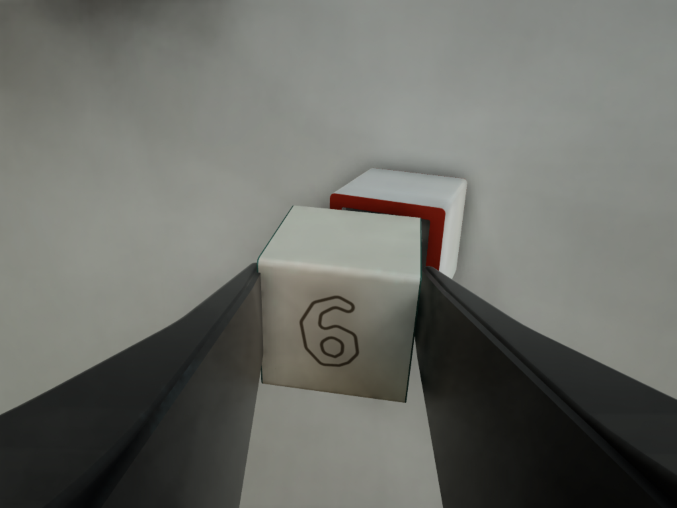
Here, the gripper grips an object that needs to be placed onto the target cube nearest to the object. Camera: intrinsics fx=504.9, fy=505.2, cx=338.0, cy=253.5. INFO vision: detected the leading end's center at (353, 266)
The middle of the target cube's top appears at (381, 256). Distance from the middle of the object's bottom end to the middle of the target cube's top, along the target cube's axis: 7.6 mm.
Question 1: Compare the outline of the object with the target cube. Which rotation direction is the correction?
Counterclockwise
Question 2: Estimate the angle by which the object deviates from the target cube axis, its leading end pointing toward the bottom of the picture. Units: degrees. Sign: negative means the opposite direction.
-3
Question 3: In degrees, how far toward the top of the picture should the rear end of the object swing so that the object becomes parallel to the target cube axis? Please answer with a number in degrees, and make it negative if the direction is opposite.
3
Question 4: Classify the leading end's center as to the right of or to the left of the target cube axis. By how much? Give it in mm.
4.8 mm left
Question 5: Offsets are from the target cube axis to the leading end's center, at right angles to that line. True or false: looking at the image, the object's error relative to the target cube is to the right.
False
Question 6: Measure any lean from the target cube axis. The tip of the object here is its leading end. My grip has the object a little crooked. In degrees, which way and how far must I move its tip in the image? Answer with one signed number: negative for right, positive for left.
-14°
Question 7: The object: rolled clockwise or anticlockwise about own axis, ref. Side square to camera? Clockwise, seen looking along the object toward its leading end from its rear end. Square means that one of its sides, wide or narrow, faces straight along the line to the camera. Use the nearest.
Anticlockwise
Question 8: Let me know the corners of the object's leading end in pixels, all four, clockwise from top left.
(293, 203), (422, 215), (409, 323), (293, 310)
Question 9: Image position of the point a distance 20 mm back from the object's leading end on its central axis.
(341, 309)
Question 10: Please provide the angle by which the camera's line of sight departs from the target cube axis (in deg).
28
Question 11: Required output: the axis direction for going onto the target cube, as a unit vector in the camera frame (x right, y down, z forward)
[0.38, -0.35, 0.85]
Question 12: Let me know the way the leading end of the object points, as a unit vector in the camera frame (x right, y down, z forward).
[0.15, -0.43, 0.89]
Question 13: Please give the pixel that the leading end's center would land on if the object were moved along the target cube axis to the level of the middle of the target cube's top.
(364, 255)
